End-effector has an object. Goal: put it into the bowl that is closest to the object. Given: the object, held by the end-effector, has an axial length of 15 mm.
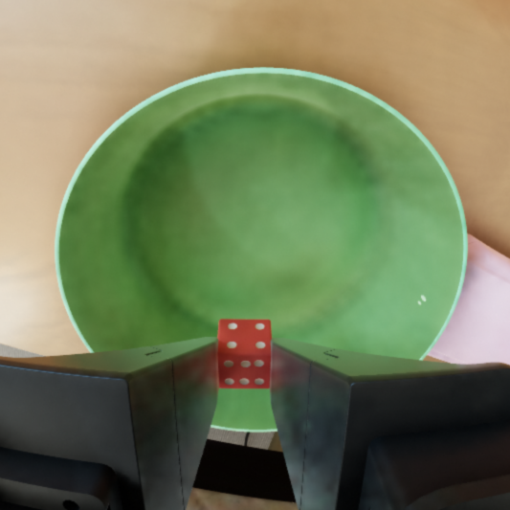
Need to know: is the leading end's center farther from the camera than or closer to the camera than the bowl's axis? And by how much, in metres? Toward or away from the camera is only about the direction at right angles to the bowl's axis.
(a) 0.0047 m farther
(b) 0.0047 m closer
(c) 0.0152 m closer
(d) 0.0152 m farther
d
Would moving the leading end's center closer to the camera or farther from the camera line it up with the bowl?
Closer
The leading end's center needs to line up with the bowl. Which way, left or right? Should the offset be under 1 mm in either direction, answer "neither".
Right
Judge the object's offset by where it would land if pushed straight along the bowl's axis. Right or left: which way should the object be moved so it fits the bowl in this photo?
right
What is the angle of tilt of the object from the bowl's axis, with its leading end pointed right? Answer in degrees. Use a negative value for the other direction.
0.9
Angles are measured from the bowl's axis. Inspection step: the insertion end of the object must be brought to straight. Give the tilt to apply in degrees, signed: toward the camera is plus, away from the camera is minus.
-5.6°
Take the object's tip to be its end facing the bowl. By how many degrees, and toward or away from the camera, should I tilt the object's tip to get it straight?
5.6 degrees, away from the camera.
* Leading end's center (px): [244, 336]
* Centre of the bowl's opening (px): [263, 288]
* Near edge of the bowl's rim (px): [259, 71]
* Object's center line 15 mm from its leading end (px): [244, 374]
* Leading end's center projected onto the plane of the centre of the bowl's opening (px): [244, 332]
